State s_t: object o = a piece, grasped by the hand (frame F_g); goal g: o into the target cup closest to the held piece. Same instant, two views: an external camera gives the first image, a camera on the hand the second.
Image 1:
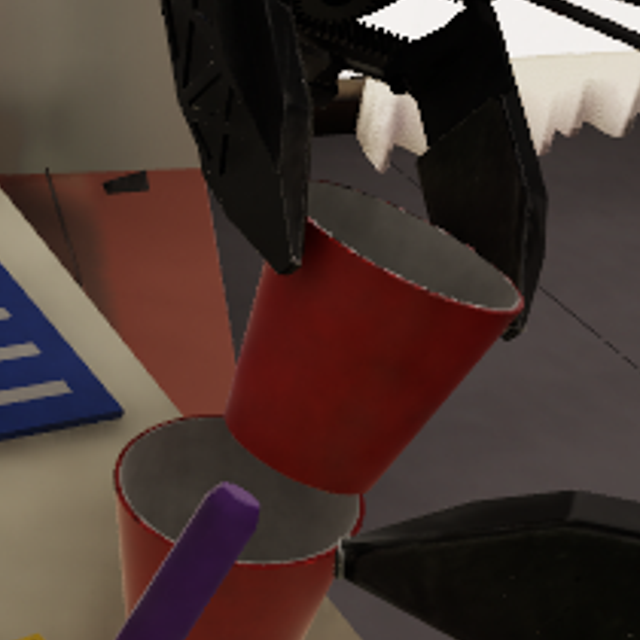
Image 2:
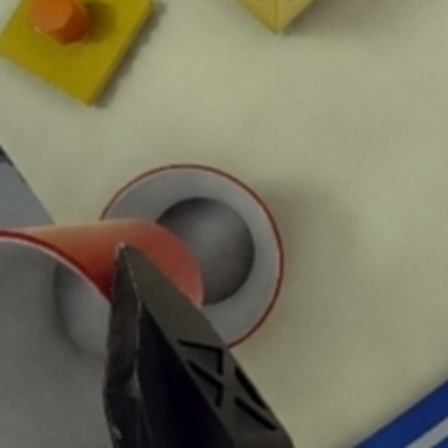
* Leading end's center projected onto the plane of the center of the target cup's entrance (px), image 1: (290, 484)
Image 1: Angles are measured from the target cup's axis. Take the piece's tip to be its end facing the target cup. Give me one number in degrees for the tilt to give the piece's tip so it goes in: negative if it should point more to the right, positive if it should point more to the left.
-15°
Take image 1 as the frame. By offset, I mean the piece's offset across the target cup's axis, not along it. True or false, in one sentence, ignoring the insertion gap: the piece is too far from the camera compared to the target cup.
True, it is too far from the camera.
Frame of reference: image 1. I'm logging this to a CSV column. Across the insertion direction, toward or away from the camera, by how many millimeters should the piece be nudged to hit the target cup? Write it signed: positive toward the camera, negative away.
4.5
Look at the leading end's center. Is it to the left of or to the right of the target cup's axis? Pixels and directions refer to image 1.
Right
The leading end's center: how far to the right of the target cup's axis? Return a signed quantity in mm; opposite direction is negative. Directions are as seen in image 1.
10.5
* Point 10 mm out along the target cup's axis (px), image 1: (247, 448)
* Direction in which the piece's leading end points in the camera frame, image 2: [0.47, -0.31, 0.83]
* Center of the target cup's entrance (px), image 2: (184, 263)
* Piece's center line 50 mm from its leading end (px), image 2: (24, 366)
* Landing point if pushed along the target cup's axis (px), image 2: (147, 279)
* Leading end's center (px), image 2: (139, 284)
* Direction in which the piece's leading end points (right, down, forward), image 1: [-0.43, 0.84, 0.33]
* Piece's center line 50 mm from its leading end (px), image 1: (405, 243)
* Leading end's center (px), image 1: (298, 447)
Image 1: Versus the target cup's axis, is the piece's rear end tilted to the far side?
Yes
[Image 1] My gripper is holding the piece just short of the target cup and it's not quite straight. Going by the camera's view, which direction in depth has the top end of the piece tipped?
Away from the camera
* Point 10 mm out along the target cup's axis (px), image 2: (179, 267)
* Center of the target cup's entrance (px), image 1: (240, 486)
